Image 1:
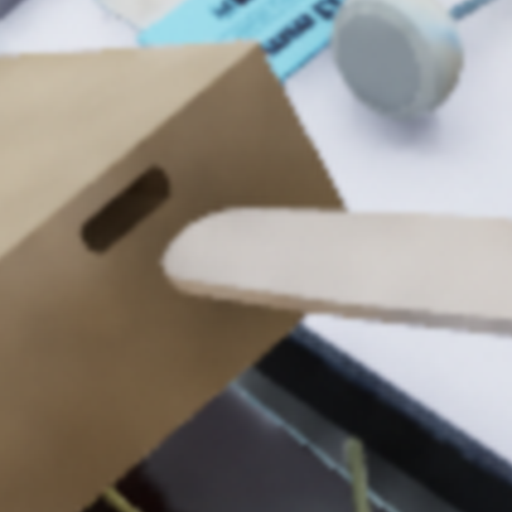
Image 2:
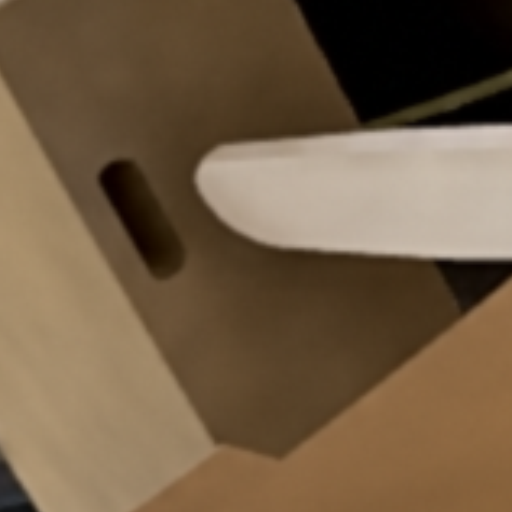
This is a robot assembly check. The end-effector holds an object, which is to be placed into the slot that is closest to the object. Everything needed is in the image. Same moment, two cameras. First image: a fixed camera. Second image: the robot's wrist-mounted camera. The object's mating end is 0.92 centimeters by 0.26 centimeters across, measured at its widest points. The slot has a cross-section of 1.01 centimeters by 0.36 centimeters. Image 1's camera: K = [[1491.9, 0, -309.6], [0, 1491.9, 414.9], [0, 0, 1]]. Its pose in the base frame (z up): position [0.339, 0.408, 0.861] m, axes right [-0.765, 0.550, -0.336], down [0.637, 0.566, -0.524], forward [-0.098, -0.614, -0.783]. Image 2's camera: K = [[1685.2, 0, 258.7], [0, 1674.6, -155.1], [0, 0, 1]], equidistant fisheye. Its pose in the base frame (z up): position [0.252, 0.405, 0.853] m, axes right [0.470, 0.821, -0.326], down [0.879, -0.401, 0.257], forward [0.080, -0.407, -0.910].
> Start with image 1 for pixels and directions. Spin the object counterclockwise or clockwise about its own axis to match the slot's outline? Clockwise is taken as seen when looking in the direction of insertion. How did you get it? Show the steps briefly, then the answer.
Across its leading end, its midline runs from (158, 273) to (199, 225)
Matched to the slot, that would run from (155, 269) to (202, 229)
So it's rolled about 9° counterclockwise
So: clockwise
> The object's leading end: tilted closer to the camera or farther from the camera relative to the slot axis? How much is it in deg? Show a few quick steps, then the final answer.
Leading end at (179, 249)
30 mm back along its center line: (425, 268)
If it were straight, that would be at (432, 289)
The difference has a component of 10.4 px closer to the camera
At about 11.51 px/mm, that's 10.4 / 11.51 = 0.9 mm
Its rear end leans asin(0.9 / 30) = 2° that way, so its leading end points farther from the camera
So: farther, 2°
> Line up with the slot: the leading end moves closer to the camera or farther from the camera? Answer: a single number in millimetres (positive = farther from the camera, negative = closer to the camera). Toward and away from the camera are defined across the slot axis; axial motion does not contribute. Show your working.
Image 1: leading end at (179, 249), slot at (126, 210)
Image 2: leading end at (217, 195), slot at (143, 218)
Let g be the gap along the axis, d the offset away from image 1's camera, and s the offset downward in image 1
s ≈ 2.8 mm
In image 1 it looks 5.0 mm out along the axis: 0.54 g + 0.84 d - 0.01 s = 5.0
In image 2 it looks -1.6 mm across the axis (down is positive): -0.97 d + 0.24 s = -1.6
Solving: g = 5.7 mm, d = 2.3 mm
So: -2.3
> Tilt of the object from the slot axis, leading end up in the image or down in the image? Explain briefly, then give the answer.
Leading end at (179, 249)
30 mm back along its center line: (425, 268)
If it were straight, that would be at (432, 289)
The difference has a component of 19.9 px up in the image
At about 14.51 px/mm, that's 19.9 / 14.51 = 1.4 mm
Its rear end leans asin(1.4 / 30) = 3° that way, so its leading end points down in the image
So: down
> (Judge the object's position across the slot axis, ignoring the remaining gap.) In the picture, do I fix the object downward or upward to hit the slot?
Fix it upward in the picture.
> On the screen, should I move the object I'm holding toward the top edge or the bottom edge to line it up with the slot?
top
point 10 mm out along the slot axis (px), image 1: (191, 218)
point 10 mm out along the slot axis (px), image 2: (209, 217)
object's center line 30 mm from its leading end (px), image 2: (452, 190)
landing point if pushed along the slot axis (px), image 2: (180, 196)
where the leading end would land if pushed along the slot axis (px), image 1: (142, 243)
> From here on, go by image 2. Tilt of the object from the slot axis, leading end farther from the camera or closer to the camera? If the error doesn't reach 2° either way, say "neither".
farther
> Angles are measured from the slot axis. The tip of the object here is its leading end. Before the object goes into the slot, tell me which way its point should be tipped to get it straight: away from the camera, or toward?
Toward
